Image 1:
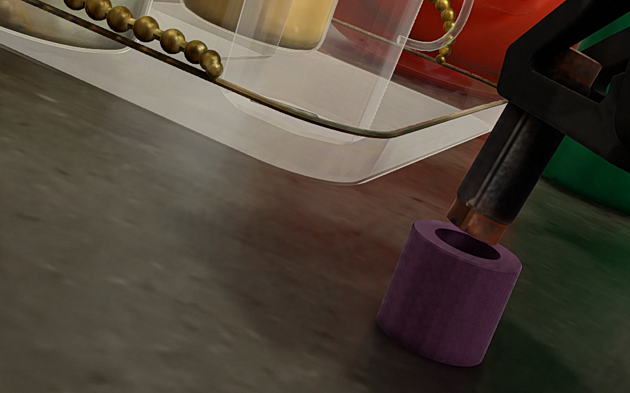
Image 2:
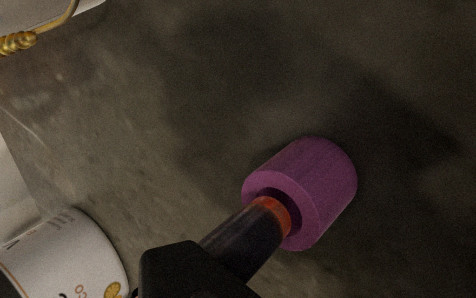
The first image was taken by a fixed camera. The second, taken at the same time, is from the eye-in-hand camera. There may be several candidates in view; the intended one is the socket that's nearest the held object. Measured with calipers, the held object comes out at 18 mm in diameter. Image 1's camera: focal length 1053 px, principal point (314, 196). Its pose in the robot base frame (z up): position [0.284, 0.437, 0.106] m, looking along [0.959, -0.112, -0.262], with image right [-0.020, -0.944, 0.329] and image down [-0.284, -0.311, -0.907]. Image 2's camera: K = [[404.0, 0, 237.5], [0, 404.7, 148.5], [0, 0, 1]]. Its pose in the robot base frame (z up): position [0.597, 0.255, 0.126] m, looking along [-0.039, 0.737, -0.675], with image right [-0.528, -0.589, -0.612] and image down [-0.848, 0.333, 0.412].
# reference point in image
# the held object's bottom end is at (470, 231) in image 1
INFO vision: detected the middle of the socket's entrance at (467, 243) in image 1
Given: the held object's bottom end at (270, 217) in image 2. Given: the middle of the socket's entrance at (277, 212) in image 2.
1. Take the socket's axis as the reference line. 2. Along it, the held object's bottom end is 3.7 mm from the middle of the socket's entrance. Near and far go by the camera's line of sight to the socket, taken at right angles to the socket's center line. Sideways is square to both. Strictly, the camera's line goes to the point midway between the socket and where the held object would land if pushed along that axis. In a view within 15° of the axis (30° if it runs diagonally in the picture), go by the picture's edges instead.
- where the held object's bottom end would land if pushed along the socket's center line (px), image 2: (276, 211)
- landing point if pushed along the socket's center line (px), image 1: (465, 242)
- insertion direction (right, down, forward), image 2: [0.61, -0.41, 0.68]
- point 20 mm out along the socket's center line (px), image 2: (243, 244)
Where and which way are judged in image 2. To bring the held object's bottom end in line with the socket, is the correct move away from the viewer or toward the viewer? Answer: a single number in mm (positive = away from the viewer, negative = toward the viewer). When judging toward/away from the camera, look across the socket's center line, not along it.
-0.4
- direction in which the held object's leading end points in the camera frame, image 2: [0.54, -0.32, 0.78]
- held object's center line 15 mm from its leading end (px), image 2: (248, 238)
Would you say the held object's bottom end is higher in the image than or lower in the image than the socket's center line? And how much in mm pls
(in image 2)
0.4 mm higher
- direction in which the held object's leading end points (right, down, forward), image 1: [-0.47, 0.86, 0.20]
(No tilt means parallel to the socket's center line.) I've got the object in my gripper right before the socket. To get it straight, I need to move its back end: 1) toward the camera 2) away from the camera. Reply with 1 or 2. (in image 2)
2
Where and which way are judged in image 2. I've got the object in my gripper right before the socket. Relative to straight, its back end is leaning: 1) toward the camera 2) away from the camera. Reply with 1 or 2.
1
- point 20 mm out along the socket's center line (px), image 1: (494, 179)
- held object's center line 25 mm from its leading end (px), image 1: (515, 154)
